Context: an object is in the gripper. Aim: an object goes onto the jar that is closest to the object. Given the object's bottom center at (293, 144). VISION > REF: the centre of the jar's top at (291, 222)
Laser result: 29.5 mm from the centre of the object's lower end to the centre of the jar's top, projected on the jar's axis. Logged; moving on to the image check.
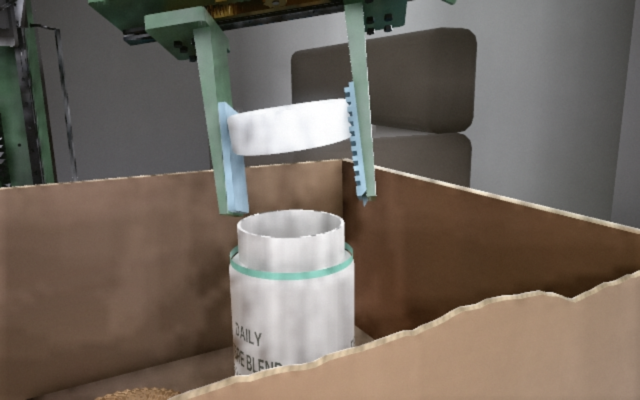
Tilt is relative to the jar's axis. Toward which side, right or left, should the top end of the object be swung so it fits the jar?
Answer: right
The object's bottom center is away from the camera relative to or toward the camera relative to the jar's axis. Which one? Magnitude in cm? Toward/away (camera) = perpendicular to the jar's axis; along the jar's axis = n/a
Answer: Away, 1.64 cm
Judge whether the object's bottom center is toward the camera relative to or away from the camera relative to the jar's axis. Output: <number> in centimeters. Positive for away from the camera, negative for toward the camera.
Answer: +1.64
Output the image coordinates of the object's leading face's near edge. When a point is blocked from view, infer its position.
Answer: (293, 151)
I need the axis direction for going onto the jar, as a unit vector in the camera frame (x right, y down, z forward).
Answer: [0.01, 0.97, 0.22]
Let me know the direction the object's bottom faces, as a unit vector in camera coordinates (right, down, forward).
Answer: [0.14, 0.97, 0.22]
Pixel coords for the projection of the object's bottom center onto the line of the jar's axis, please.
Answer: (289, 149)
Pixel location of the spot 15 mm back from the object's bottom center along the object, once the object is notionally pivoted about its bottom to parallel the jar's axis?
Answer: (292, 108)
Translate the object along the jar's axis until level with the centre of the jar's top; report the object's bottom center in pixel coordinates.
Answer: (294, 212)
